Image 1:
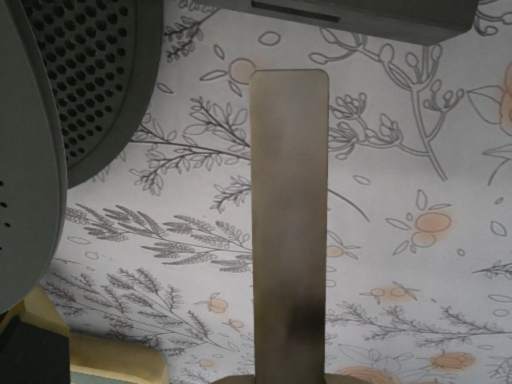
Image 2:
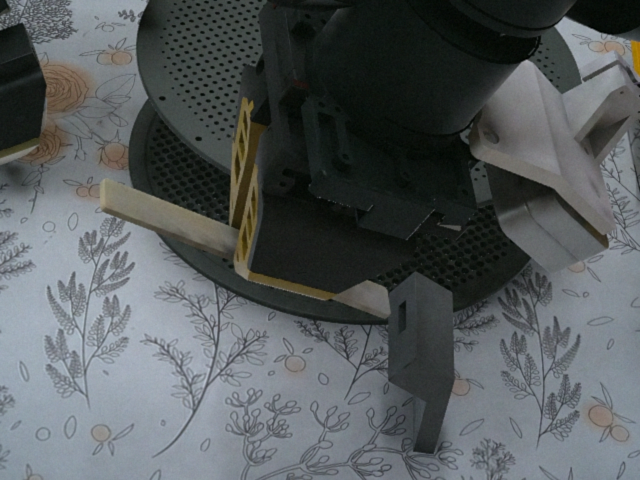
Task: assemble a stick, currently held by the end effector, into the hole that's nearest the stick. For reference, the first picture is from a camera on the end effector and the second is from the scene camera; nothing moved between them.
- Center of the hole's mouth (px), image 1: [295, 12]
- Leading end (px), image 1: [288, 69]
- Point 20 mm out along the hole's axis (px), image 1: [273, 126]
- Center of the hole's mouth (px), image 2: [402, 317]
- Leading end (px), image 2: [387, 303]
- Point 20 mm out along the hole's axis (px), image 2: [362, 294]
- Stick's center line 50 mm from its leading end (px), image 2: [285, 264]
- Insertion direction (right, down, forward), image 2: [0.79, 0.46, 0.41]
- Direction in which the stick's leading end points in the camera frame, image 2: [0.78, 0.31, 0.54]
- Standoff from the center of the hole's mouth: 9.9 mm
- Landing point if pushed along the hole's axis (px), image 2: [406, 314]
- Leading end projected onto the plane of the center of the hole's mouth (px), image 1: [300, 9]
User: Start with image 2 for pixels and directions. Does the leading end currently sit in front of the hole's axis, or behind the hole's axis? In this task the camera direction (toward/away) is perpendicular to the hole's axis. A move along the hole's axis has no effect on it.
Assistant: In front
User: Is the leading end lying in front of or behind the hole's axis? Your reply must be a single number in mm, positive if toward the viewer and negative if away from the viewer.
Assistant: 2.3
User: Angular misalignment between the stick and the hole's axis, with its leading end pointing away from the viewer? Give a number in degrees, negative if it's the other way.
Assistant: 9
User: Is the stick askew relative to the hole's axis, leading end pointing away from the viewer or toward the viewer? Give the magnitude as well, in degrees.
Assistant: Away, 9 deg
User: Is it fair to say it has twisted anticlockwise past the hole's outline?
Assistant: No
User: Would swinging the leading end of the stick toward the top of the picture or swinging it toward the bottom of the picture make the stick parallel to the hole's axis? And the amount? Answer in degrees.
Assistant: Down, 7 deg
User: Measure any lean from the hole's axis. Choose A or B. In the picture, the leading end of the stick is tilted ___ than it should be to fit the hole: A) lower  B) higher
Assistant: B
